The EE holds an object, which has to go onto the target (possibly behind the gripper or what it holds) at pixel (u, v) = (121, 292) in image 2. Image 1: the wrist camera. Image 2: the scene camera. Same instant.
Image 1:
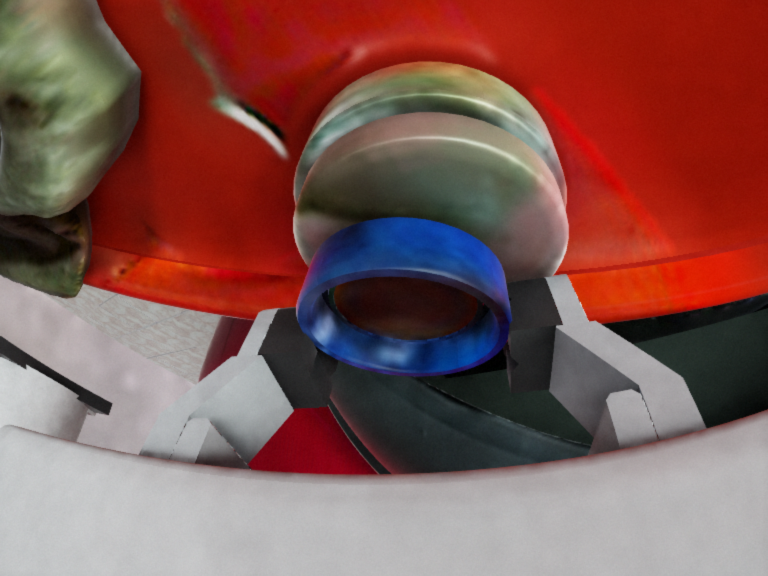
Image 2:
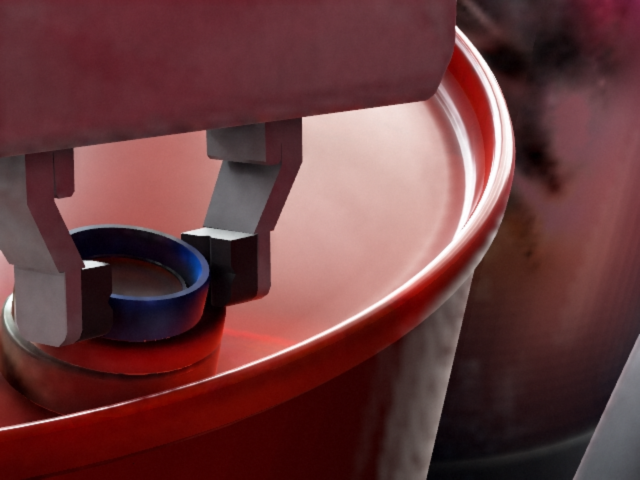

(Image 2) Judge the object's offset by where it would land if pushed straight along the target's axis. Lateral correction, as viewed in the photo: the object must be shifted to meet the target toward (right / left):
Left
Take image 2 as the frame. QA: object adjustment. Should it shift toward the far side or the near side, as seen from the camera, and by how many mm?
Far side, 8.6 mm
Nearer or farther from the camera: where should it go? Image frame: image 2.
farther
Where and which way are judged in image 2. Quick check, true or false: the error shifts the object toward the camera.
True
